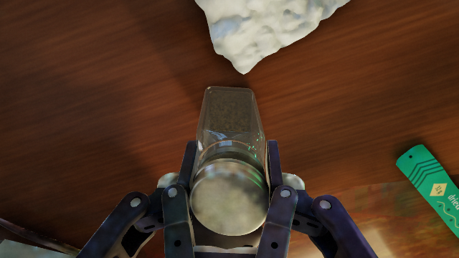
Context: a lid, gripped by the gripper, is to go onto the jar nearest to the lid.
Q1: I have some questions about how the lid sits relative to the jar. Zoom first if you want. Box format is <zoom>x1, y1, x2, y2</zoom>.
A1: <zoom>180, 120, 310, 250</zoom>
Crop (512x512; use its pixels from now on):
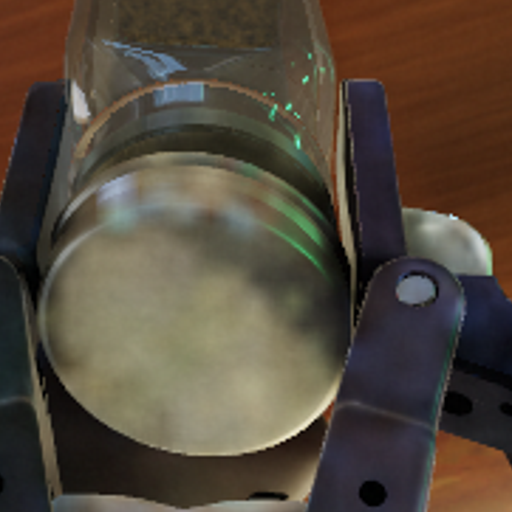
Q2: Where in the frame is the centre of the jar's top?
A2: [201, 248]
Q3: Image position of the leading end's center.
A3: [200, 283]
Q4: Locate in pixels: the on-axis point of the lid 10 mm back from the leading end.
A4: [197, 329]
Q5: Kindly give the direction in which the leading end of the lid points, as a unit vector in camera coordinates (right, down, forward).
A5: [0.05, -0.43, 0.90]
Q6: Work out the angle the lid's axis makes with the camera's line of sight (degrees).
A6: 39
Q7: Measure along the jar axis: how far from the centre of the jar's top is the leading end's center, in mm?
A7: 2.6 mm
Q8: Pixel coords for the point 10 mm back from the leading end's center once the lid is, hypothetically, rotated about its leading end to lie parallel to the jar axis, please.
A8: [203, 330]
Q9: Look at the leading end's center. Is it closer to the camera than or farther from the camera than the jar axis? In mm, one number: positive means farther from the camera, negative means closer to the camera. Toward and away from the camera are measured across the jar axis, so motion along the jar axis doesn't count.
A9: 4.5
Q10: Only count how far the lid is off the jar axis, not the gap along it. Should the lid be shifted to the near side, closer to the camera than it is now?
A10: Yes
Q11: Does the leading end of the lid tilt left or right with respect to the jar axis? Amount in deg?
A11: 5 deg right
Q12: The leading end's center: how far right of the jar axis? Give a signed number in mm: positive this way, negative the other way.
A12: -0.5
